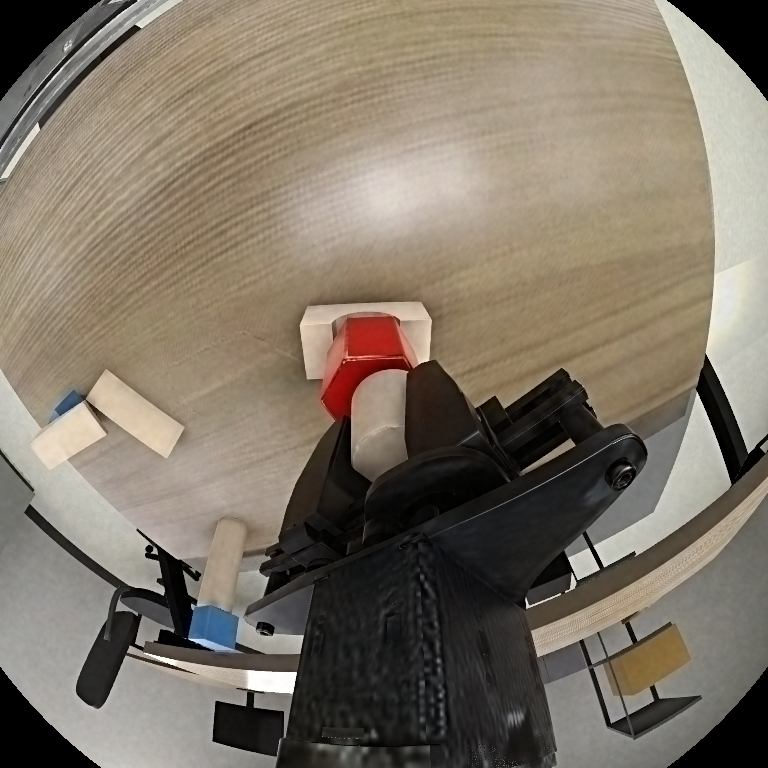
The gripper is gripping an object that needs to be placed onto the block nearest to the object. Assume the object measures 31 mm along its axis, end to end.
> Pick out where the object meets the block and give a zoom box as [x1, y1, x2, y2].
[260, 260, 530, 530]
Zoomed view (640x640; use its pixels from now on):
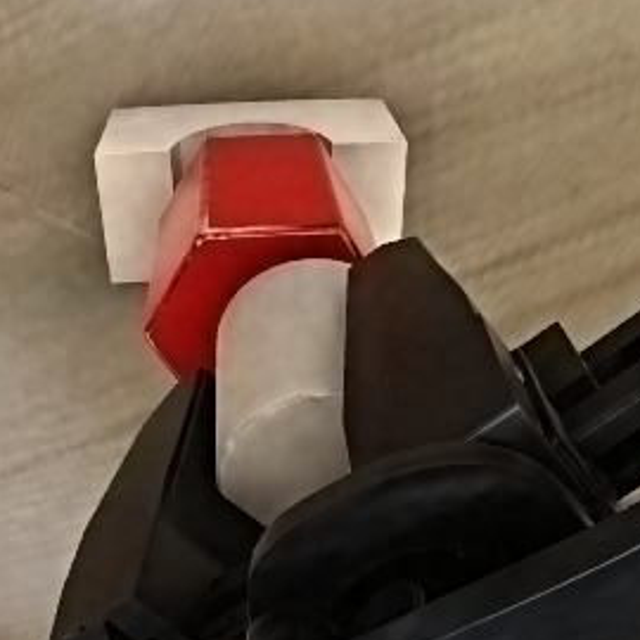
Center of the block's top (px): (273, 335)
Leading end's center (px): (311, 338)
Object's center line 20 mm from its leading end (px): (324, 423)
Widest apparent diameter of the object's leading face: 187 px
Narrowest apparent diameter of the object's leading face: 152 px
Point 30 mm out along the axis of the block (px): (286, 469)
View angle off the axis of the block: 35°
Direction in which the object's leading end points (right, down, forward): [-0.07, -0.52, 0.85]
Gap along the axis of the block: 2.9 mm
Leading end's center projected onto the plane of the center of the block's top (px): (309, 328)
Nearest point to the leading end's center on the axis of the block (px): (274, 346)
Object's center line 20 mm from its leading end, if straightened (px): (325, 424)
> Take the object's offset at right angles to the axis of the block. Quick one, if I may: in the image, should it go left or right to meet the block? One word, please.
left
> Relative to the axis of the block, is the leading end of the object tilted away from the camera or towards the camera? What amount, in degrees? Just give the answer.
0°
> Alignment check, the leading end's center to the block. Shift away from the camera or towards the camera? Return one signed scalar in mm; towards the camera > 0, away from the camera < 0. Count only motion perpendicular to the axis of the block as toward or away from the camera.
-0.5
